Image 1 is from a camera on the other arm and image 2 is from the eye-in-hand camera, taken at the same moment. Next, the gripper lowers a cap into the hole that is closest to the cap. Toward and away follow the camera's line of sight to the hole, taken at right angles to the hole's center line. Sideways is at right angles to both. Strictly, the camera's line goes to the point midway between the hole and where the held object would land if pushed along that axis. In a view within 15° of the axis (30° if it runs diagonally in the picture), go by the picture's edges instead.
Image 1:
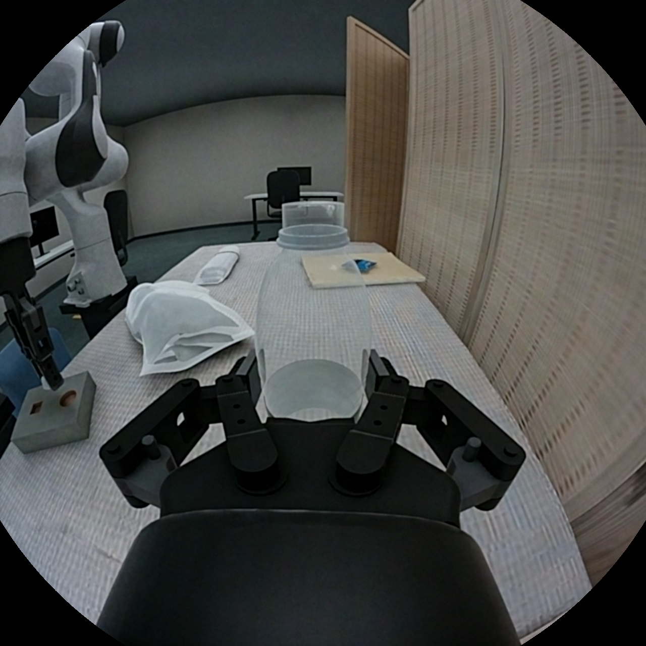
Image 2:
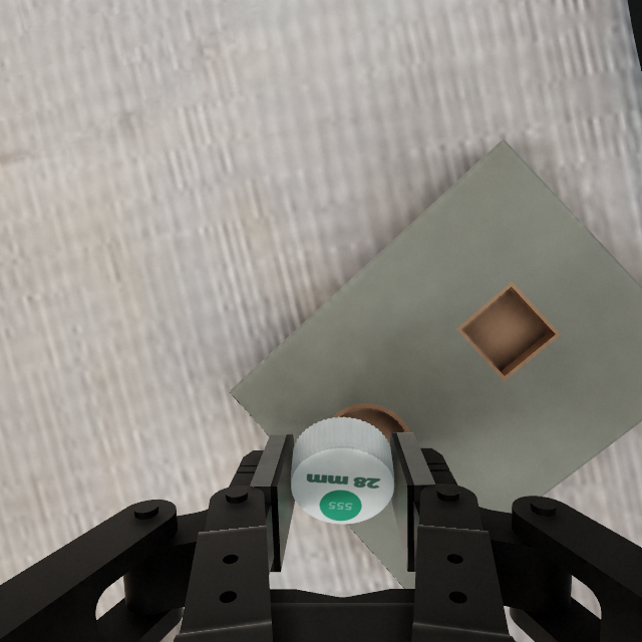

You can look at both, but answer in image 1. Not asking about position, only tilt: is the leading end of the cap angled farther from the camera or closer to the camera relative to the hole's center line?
Closer
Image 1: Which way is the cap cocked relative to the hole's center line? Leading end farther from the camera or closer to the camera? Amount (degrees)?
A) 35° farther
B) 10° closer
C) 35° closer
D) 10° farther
B
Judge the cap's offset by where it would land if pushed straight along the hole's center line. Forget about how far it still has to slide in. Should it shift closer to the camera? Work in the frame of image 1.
No
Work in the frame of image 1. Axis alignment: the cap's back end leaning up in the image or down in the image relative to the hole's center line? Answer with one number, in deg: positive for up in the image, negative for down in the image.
20
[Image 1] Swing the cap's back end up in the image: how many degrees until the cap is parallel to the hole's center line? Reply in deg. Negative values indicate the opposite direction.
-20
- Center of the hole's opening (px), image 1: (67, 398)
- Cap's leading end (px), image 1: (53, 385)
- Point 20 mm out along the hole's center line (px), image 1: (60, 386)
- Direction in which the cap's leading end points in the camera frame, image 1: [0.03, 0.99, 0.16]
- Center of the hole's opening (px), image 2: (366, 449)
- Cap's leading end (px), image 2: (342, 456)
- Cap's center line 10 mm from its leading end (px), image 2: (342, 480)
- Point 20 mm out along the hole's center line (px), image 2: (363, 470)
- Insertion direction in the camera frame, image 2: [0.15, -0.09, 0.99]
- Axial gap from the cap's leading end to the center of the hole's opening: 31.9 mm
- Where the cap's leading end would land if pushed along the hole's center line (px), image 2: (351, 426)
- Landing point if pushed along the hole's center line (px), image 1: (65, 403)
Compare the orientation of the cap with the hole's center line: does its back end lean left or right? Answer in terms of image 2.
Right
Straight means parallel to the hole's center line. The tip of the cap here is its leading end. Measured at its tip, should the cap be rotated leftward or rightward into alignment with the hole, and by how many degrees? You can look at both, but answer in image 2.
Rightward, 11°
